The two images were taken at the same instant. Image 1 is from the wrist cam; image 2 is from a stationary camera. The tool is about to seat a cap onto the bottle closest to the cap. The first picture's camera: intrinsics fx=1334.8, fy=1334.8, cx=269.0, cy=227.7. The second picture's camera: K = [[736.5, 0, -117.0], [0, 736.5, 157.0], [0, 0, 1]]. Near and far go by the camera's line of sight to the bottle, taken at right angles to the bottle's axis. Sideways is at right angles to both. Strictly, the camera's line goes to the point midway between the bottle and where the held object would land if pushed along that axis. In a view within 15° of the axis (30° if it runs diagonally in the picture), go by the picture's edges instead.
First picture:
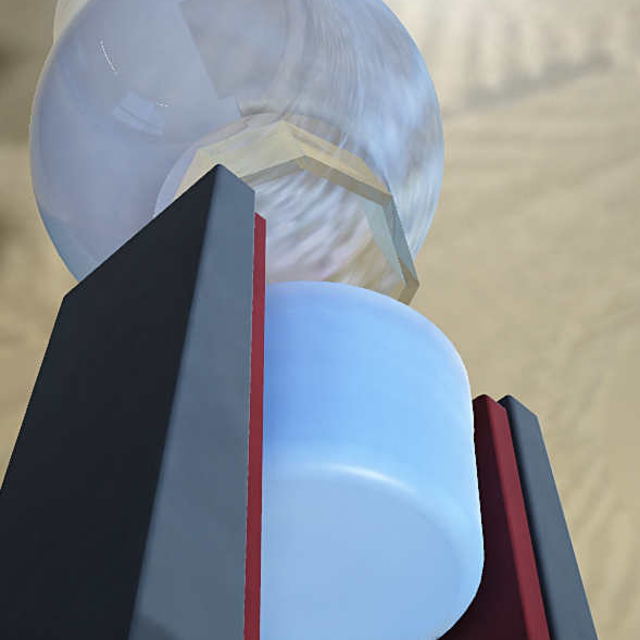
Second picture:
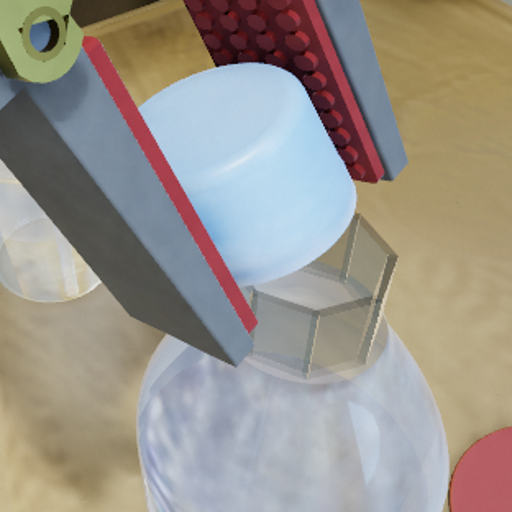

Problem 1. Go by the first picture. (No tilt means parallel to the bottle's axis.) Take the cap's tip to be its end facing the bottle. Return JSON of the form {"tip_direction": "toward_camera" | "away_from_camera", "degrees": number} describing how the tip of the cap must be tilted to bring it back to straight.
{"tip_direction": "away_from_camera", "degrees": 18}
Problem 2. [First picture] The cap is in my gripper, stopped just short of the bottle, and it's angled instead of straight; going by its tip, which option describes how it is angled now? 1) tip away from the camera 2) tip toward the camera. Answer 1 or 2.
2
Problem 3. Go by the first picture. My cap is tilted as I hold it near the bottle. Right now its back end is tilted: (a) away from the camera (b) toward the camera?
a
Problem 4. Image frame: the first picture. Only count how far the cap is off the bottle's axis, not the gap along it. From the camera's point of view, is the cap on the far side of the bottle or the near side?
The far side
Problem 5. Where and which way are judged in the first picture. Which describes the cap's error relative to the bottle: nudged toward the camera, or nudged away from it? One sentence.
It's nudged away from the camera.
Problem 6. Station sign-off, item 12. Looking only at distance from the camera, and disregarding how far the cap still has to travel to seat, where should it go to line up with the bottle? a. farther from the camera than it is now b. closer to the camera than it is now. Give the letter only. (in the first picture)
b
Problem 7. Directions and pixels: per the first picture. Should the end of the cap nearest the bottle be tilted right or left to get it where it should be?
left
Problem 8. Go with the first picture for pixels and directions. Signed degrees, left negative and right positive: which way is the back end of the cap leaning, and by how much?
-16°
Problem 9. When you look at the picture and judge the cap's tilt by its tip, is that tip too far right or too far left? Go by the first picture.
The tip is too far right.
